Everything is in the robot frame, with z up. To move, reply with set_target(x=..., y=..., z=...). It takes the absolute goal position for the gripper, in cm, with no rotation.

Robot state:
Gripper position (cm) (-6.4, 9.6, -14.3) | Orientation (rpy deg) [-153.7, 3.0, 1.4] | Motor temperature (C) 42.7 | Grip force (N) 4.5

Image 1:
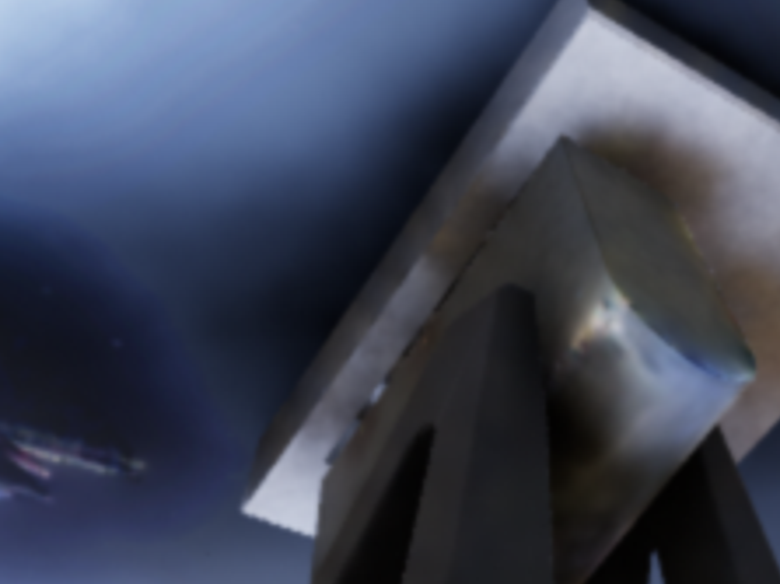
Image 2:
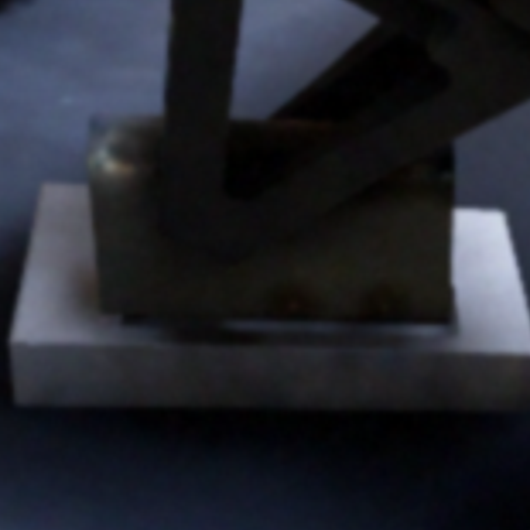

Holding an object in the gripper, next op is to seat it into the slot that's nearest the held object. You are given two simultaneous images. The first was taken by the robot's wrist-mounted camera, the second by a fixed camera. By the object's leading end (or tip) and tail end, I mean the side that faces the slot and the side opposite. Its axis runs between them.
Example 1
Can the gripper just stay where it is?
set_target(x=-6.4, y=9.6, z=-14.3)
